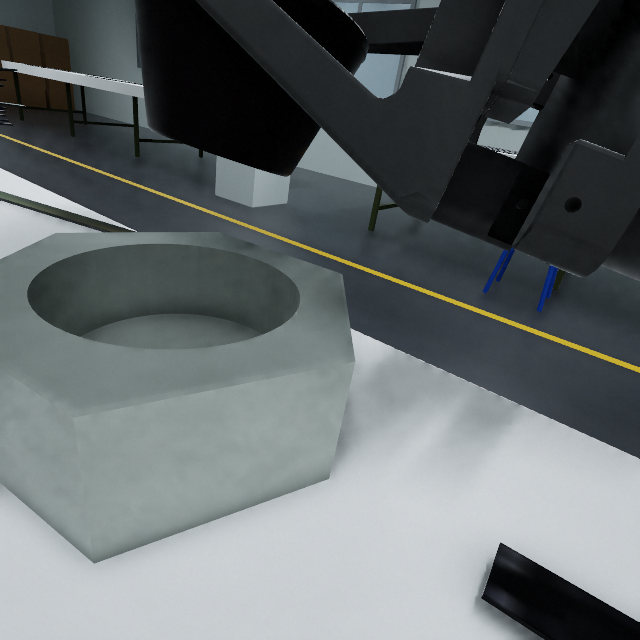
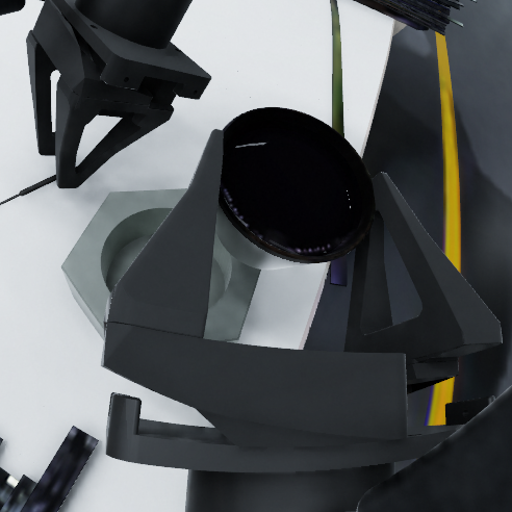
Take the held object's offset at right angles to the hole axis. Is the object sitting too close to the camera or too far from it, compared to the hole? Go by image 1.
Too far
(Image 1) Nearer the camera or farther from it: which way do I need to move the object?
Nearer the camera.
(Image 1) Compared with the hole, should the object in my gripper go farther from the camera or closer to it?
It should go closer to the camera.
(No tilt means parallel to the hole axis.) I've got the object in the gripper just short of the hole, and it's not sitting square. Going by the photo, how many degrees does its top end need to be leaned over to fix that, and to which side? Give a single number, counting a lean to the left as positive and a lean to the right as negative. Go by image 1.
11°
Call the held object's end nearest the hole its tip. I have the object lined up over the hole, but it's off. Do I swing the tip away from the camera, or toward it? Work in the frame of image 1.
Away from the camera.
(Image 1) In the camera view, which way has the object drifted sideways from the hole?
To the right
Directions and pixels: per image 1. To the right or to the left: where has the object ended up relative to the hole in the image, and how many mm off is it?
To the right, 11.1 mm
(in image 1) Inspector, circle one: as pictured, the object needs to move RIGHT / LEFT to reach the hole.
Left
